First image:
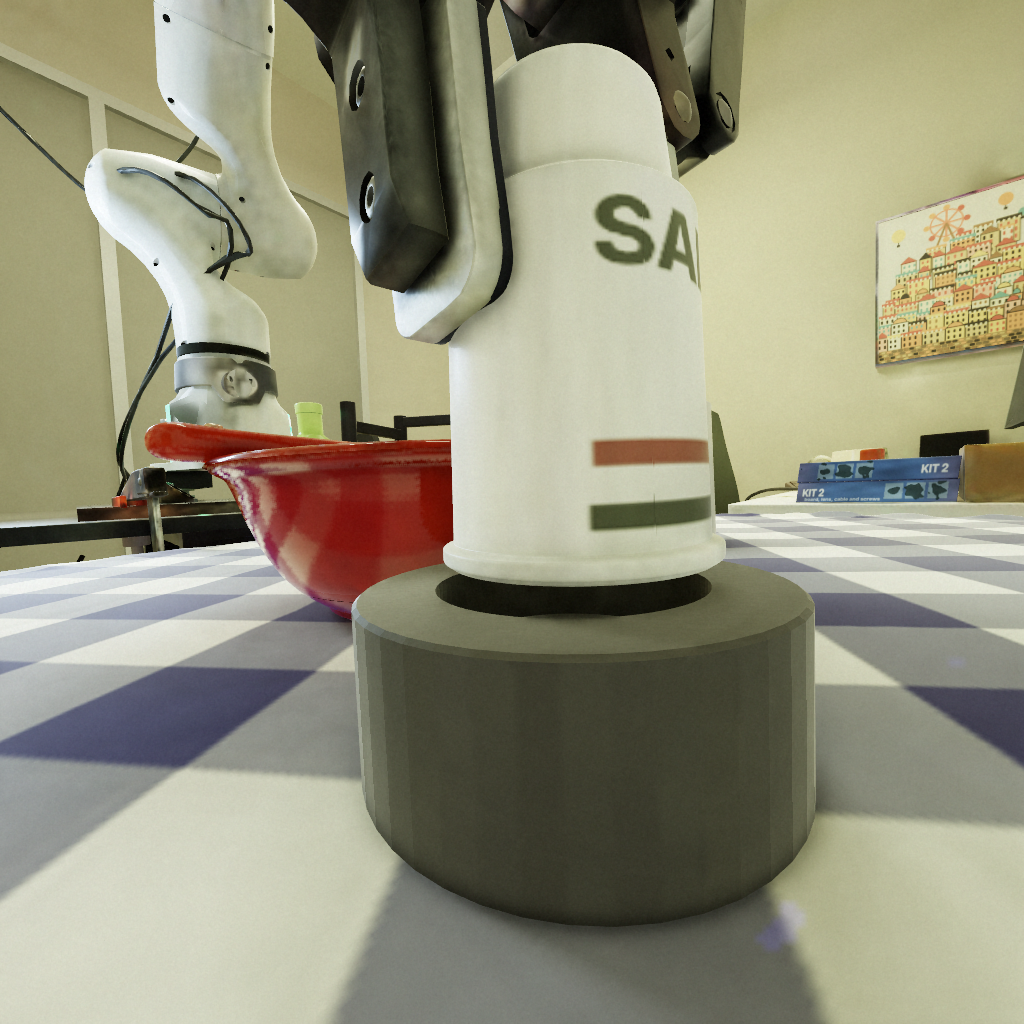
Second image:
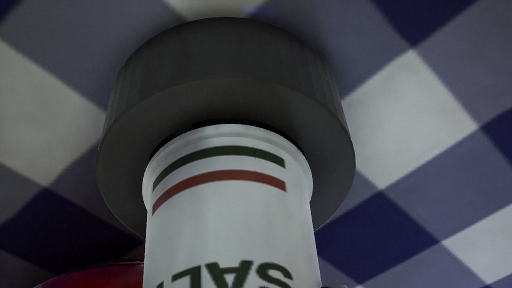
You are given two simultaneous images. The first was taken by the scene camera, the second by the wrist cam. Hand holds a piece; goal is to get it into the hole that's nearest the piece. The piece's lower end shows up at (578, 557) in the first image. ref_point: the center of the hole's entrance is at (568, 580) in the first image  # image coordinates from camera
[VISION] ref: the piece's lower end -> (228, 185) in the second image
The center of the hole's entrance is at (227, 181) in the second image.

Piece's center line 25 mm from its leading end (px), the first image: (573, 408)
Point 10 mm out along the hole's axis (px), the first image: (566, 523)
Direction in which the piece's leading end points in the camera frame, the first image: [0.04, 1.00, 0.07]
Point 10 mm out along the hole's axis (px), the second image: (228, 208)
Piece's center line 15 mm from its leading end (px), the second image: (230, 228)
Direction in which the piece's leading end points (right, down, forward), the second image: [-0.07, -0.66, 0.75]
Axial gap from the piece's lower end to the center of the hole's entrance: 4.2 mm
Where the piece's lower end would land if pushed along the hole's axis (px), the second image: (227, 174)
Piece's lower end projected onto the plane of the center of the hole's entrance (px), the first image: (579, 582)
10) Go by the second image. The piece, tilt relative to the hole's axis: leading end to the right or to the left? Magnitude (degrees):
Left, 1 degree
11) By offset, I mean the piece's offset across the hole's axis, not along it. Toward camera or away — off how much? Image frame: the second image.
2.7 mm toward the camera.
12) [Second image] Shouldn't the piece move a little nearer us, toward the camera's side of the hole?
No
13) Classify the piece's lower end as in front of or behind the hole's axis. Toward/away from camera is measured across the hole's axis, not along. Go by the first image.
In front
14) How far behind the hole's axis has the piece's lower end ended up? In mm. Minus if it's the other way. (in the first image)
-2.0
